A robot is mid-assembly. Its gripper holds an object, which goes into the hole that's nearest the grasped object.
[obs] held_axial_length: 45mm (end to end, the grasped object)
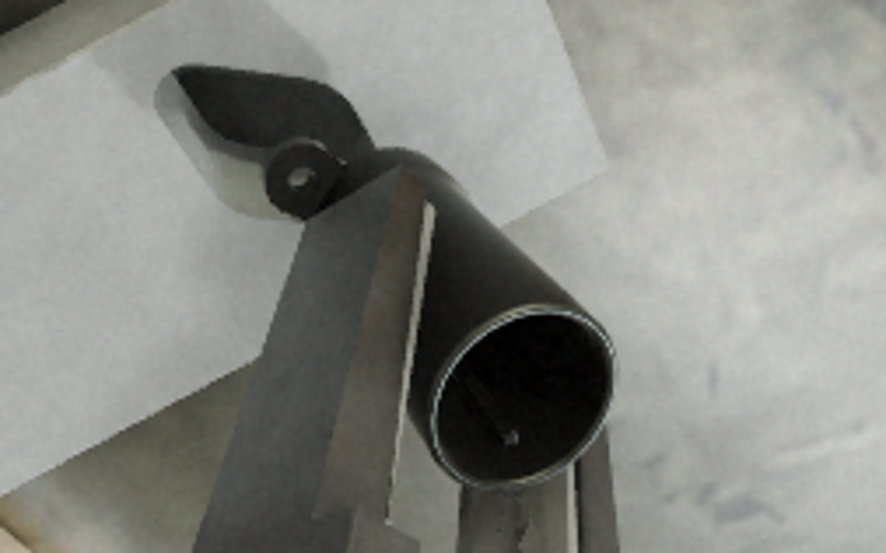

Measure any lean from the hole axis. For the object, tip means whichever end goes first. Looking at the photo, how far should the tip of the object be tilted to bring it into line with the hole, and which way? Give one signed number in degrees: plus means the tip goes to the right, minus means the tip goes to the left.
7.2°

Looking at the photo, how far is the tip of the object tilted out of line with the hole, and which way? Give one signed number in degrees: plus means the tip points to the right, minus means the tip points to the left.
-7.2°

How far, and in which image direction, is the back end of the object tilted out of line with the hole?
7.2° to the right

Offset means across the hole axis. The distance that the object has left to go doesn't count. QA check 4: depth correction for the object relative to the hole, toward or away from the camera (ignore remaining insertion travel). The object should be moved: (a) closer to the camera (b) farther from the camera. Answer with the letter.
a

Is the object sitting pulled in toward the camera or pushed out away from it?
Pushed out away from the camera, 7.3 mm.

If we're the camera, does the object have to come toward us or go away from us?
toward us

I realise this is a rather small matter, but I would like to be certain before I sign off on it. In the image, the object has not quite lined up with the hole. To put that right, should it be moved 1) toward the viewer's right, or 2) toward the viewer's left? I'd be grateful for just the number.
2

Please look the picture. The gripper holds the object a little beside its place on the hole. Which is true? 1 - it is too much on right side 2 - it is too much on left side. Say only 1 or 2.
1

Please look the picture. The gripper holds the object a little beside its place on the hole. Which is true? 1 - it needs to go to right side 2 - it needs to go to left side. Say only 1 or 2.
2

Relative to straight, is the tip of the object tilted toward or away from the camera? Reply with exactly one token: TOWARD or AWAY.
AWAY

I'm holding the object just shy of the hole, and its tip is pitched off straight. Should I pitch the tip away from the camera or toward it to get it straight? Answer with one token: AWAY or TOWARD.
TOWARD
